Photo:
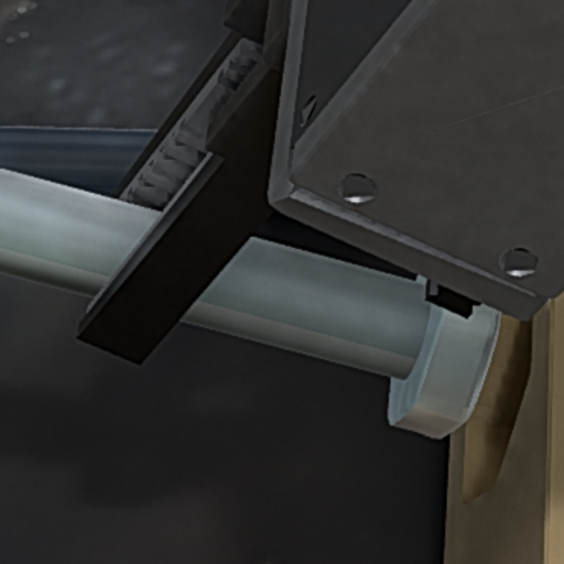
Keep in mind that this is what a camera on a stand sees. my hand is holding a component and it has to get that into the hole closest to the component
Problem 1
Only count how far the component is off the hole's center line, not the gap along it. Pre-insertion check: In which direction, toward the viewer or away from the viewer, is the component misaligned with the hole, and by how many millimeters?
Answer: Away from the viewer, 5.8 mm
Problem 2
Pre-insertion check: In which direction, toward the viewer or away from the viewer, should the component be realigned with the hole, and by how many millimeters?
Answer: Toward the viewer, 5.8 mm
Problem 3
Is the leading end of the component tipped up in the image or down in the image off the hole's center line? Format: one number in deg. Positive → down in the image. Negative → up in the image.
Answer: 1
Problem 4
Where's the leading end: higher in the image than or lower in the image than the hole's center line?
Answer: Higher
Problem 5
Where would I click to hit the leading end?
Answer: [480, 350]
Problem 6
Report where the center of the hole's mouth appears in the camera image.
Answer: [497, 395]
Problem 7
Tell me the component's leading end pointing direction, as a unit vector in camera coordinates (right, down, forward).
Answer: [0.94, 0.25, 0.22]
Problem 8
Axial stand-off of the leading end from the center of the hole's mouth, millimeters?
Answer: 3.7 mm
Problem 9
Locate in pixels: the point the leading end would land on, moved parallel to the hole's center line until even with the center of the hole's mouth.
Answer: [500, 355]
